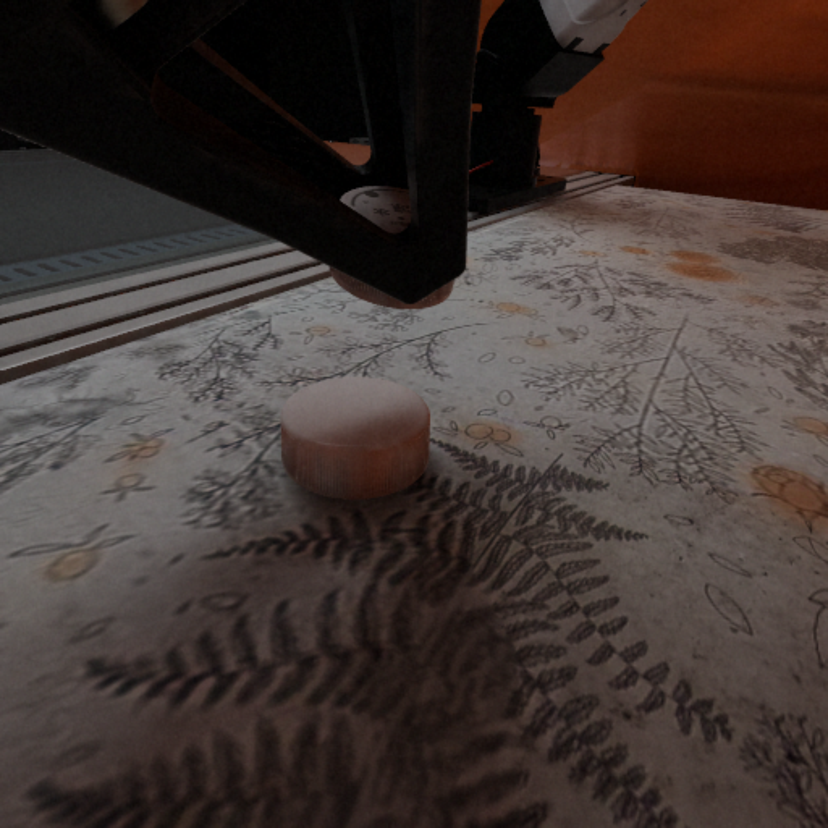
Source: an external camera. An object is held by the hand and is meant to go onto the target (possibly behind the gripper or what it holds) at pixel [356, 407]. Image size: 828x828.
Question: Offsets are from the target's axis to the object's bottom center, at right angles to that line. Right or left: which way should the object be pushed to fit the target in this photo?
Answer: It should be pushed to the left.

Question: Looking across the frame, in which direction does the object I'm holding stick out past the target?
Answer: To the right.

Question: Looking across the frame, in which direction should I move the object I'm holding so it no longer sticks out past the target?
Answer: To the left.

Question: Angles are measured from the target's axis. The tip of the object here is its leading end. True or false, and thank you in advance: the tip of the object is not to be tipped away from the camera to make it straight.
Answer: True

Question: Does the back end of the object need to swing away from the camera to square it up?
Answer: Yes

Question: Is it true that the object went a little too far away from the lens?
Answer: Yes

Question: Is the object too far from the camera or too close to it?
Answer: Too far from the camera, by 3.2 mm.

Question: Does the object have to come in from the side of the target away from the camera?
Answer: Yes

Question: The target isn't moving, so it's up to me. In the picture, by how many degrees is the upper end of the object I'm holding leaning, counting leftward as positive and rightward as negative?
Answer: -8°

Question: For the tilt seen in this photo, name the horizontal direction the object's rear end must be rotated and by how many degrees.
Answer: Left, 8°

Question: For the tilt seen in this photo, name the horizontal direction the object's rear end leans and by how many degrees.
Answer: Right, 8°
